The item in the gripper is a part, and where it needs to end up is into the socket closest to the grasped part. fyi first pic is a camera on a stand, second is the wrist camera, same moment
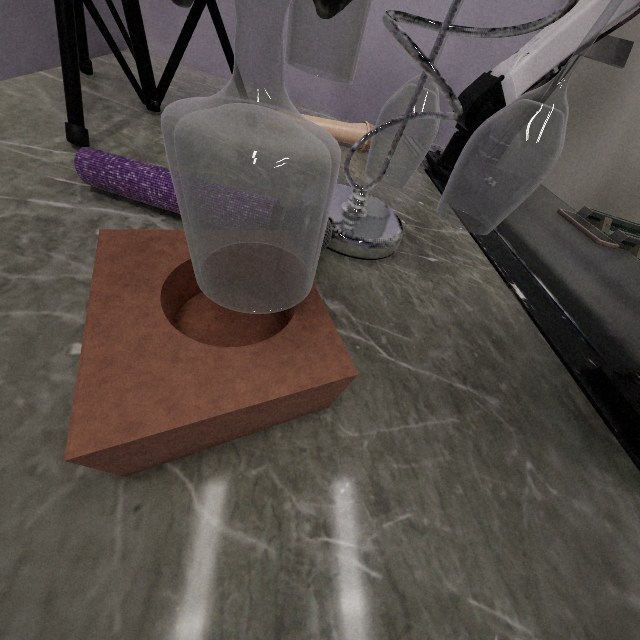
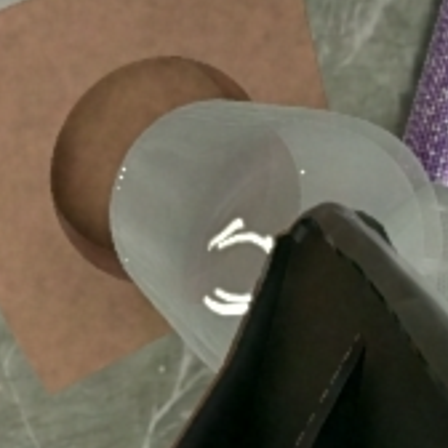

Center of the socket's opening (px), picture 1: (234, 292)
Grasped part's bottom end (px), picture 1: (257, 272)
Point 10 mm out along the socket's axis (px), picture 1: (234, 279)
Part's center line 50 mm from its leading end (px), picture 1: (258, 185)
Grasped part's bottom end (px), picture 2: (213, 208)
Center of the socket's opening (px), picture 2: (164, 174)
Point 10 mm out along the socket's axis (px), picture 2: (172, 181)
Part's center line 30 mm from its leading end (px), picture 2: (253, 228)
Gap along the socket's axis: 3.6 mm
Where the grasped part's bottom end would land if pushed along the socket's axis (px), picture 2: (210, 205)
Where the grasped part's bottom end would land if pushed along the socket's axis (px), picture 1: (257, 277)
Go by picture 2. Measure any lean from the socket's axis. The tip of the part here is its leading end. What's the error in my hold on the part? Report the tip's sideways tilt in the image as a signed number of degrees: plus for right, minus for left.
-3.9°
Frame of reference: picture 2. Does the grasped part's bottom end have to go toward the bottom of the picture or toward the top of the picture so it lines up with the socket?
Up
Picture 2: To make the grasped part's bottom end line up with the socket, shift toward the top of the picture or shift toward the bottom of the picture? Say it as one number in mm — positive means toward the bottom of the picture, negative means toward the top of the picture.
-13.0
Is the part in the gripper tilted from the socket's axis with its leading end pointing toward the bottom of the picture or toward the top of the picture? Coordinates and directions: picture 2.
Down
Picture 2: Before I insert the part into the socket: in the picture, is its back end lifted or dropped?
Lifted
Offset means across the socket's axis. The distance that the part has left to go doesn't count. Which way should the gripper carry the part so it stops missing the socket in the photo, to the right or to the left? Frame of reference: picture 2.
It should carry it to the left.
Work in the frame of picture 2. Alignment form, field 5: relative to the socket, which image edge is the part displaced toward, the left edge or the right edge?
Right edge
